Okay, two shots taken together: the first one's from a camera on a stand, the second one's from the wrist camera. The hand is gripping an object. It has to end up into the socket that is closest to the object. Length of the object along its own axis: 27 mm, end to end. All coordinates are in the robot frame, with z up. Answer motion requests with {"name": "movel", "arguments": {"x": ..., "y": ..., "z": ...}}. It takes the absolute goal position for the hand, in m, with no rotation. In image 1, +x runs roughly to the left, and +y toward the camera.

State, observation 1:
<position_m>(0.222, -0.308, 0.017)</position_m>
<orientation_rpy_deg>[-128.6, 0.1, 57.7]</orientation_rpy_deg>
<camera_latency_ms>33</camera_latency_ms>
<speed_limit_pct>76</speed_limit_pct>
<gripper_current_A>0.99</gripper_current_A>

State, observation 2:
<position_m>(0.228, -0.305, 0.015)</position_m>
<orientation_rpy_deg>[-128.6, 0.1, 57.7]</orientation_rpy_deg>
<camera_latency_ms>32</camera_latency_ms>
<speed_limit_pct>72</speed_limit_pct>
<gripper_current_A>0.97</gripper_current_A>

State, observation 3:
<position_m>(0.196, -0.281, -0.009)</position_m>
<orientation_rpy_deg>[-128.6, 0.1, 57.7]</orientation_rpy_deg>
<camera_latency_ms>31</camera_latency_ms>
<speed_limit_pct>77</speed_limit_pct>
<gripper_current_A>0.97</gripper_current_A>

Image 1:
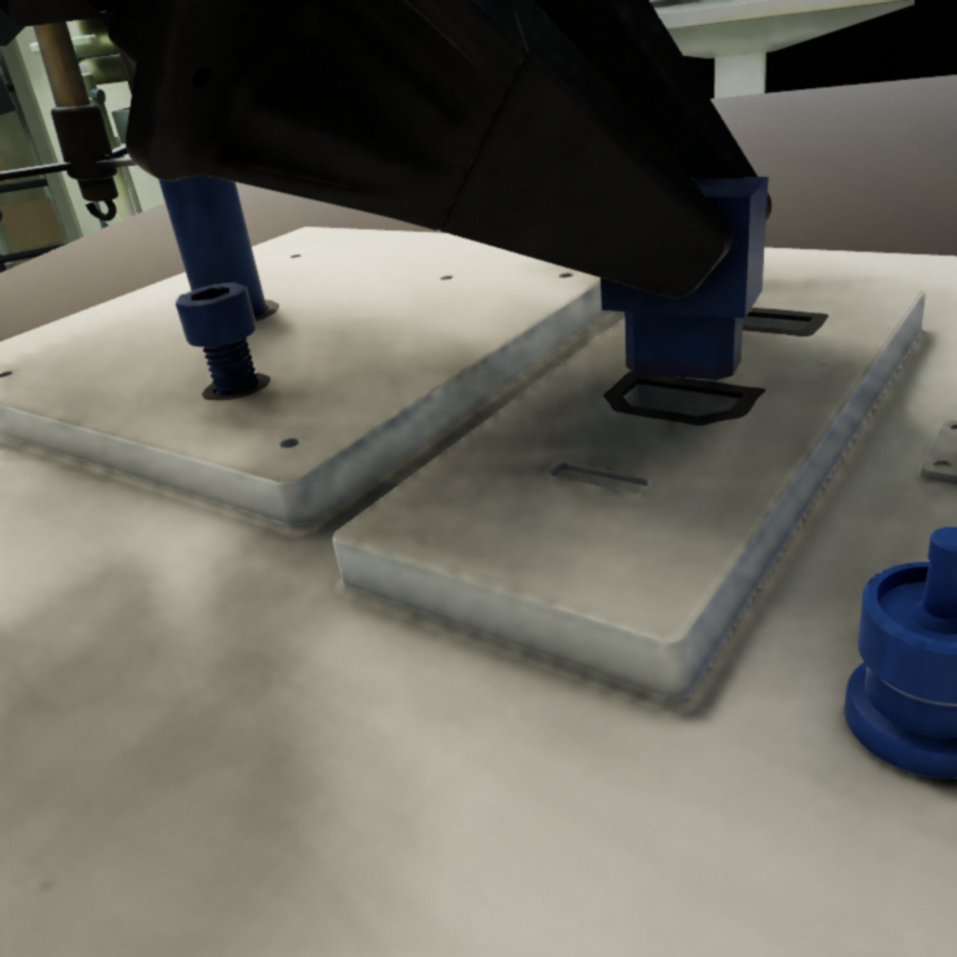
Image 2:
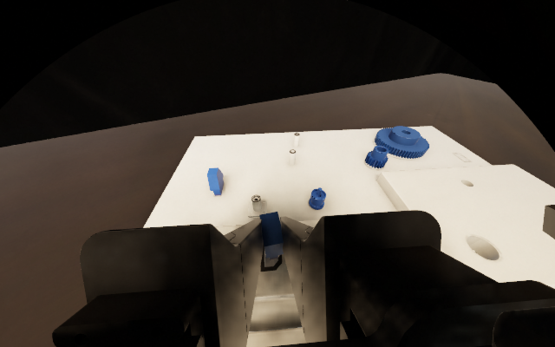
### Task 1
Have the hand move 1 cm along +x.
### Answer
{"name": "movel", "arguments": {"x": 0.206, "y": -0.281, "z": -0.009}}
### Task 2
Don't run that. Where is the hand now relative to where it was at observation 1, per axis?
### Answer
(-0.026, 0.027, -0.026)
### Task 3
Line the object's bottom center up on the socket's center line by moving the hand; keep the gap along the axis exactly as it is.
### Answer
{"name": "movel", "arguments": {"x": 0.196, "y": -0.283, "z": -0.009}}
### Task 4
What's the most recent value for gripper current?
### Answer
0.97 A
